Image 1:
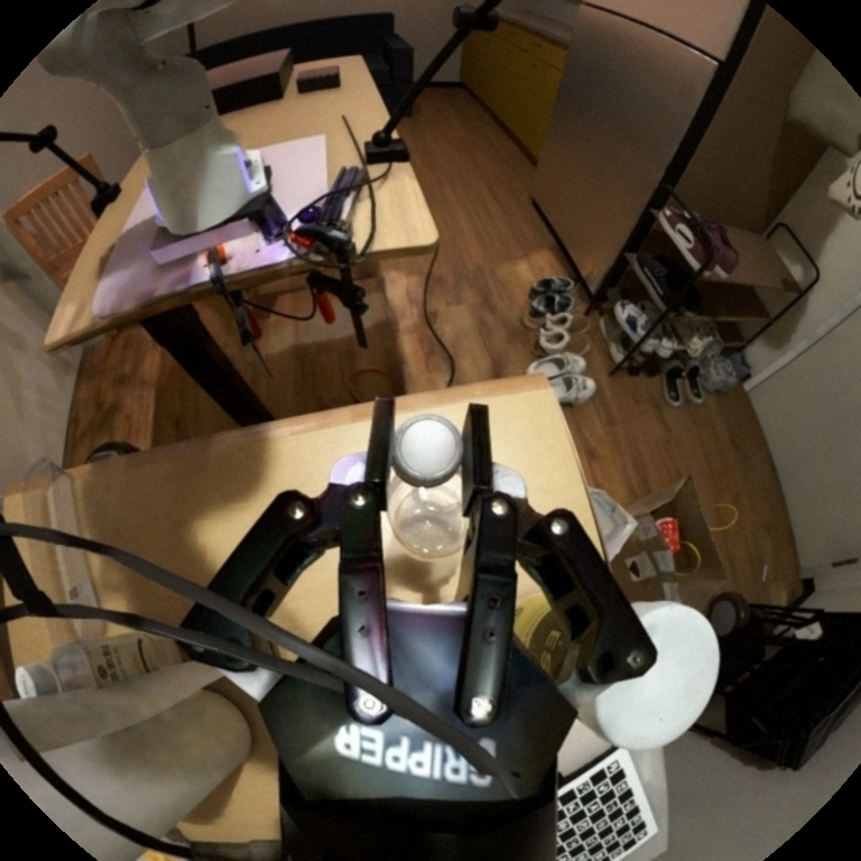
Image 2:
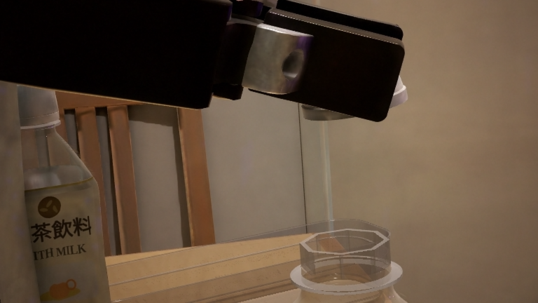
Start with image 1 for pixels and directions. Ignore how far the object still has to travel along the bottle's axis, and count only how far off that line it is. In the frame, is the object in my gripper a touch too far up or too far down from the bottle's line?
up
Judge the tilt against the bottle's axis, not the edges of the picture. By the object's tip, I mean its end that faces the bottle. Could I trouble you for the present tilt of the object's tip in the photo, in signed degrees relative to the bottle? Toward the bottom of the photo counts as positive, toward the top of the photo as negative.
-8.4°
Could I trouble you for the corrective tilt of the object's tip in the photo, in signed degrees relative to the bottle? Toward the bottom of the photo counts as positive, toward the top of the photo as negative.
+8.4°
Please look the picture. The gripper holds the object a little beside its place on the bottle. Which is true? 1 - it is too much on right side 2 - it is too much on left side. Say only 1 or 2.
2
